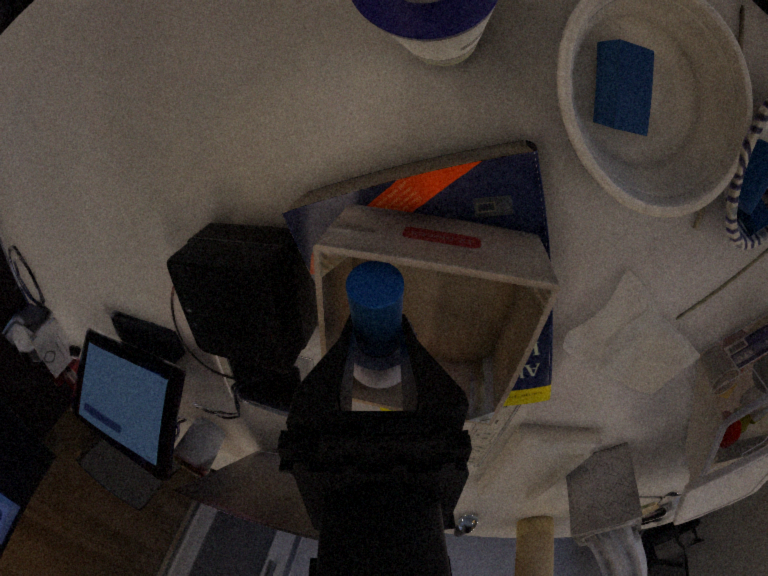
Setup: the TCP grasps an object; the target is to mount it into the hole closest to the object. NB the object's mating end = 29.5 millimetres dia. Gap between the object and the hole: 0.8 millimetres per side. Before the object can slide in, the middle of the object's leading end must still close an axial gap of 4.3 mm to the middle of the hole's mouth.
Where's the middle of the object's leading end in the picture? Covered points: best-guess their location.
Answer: (377, 335)
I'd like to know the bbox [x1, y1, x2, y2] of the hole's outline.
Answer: [355, 316, 401, 357]
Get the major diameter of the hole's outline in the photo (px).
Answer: 47 px
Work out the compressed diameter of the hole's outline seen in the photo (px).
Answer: 41 px
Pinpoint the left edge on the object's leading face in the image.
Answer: (355, 337)
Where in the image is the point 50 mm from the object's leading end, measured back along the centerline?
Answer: (375, 293)
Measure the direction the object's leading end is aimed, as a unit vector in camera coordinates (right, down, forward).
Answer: [0.01, 0.56, 0.83]
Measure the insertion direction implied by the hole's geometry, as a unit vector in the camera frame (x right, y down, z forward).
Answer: [0.02, 0.58, 0.81]
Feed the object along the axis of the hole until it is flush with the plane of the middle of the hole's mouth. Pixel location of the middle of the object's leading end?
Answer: (378, 338)
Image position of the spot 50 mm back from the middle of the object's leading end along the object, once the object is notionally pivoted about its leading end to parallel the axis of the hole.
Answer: (374, 291)
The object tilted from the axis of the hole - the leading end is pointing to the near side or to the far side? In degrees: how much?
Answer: far side, 2°
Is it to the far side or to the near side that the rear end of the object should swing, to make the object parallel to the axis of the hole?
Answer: far side
